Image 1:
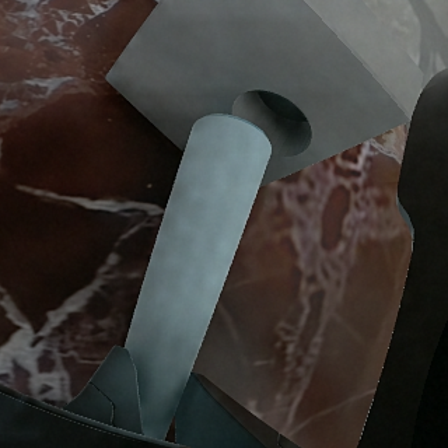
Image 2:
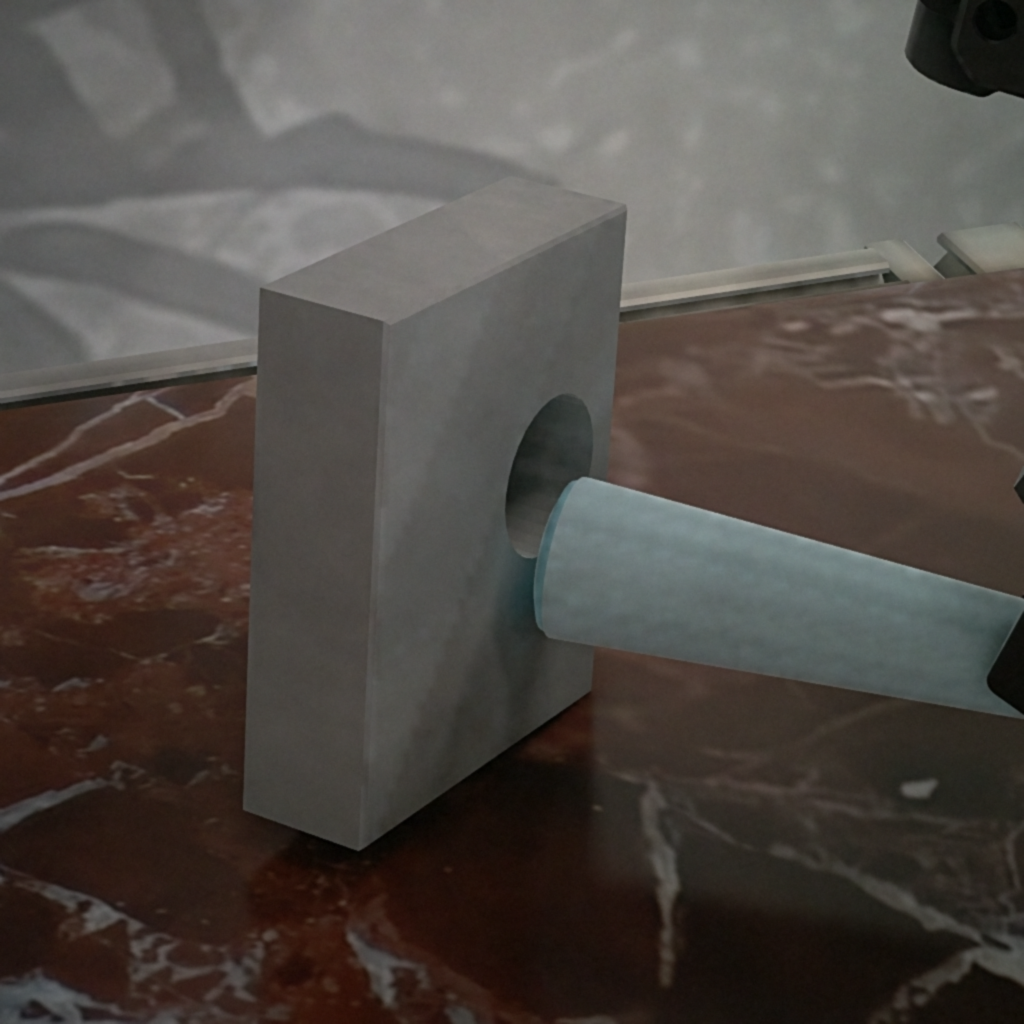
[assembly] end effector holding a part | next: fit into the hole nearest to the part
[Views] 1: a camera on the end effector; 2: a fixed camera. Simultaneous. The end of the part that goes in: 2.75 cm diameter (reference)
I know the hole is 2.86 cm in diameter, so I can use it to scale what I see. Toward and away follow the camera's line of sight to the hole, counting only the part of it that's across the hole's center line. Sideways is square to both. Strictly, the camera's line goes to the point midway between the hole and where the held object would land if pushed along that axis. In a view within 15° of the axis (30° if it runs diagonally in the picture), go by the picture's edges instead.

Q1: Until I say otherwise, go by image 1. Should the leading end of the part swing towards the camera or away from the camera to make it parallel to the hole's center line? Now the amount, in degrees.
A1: Away, 7 deg
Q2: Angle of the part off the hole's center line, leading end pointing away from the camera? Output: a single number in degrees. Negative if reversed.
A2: -7
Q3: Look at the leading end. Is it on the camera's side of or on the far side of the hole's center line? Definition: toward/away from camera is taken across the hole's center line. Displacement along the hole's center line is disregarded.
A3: Far side
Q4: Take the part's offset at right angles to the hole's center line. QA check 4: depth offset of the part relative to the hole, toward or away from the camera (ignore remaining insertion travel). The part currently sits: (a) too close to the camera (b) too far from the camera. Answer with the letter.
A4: b
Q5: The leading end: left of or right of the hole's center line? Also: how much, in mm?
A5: Left, 9 mm
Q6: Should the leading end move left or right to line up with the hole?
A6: Right
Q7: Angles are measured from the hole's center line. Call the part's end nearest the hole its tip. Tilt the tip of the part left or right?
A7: Right
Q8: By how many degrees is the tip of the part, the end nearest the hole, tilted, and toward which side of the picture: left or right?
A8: 12° to the left
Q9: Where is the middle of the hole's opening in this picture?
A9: [270, 125]
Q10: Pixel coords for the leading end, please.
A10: [234, 133]
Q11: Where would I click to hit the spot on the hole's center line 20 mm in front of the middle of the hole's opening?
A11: [245, 167]
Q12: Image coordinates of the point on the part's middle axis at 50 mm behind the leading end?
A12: [186, 272]
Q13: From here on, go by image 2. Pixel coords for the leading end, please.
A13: [550, 553]
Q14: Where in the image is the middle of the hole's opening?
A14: [549, 475]
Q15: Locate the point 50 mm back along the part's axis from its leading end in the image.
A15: [839, 618]
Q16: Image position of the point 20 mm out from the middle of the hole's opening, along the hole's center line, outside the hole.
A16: [653, 505]
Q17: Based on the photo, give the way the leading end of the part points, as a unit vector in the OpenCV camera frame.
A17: [-0.95, -0.21, 0.24]
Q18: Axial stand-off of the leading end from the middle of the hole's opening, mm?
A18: 4 mm
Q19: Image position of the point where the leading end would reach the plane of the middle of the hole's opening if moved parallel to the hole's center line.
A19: [528, 546]
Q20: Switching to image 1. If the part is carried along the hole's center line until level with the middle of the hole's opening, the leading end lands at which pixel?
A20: [239, 125]
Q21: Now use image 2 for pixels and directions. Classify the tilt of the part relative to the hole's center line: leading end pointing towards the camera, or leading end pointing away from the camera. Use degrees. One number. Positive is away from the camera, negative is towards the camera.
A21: -14
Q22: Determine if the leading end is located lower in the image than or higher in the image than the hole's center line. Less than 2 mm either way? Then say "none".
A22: Lower
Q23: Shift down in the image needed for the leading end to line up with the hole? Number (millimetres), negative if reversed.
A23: -12
